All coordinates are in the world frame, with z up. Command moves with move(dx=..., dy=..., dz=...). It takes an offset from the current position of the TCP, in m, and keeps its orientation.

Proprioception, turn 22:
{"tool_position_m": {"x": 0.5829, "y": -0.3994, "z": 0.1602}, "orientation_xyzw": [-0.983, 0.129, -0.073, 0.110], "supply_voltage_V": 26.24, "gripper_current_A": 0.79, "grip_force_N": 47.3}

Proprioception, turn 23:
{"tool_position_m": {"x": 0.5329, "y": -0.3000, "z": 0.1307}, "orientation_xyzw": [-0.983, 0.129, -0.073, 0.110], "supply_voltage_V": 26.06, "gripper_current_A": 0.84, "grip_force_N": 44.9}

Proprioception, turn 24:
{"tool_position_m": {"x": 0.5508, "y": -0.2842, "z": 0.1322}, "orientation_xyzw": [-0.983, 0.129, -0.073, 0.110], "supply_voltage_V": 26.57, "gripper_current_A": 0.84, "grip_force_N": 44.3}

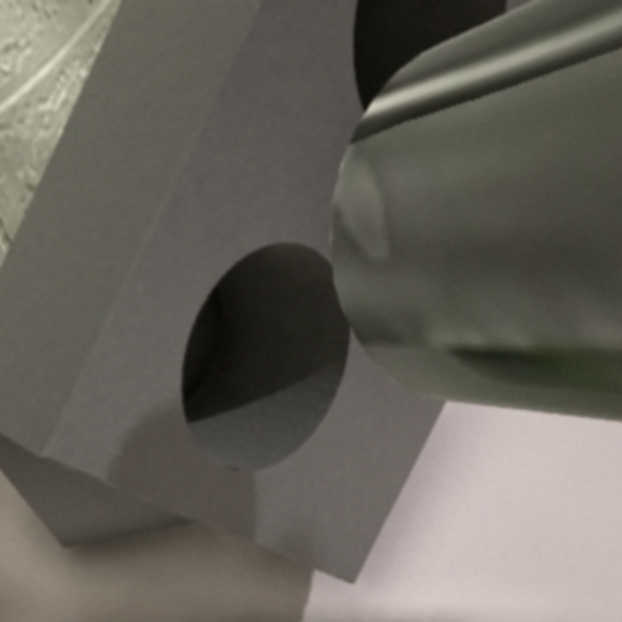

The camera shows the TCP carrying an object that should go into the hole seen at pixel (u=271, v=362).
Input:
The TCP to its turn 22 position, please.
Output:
move(dx=0.0321, dy=-0.1152, dz=0.0280)

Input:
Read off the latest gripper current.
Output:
0.84 A
